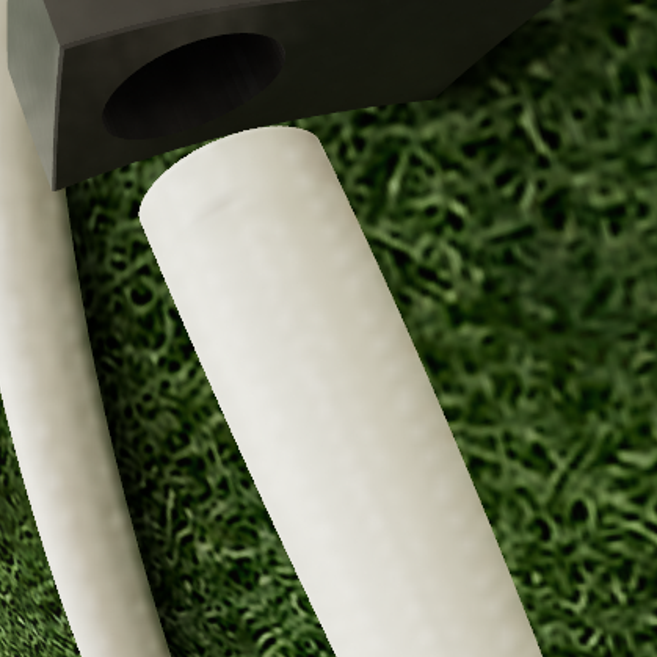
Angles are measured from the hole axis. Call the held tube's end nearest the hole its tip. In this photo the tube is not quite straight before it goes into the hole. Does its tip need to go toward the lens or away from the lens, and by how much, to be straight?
Toward the lens, 6°

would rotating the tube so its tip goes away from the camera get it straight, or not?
no

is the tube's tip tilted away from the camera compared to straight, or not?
yes
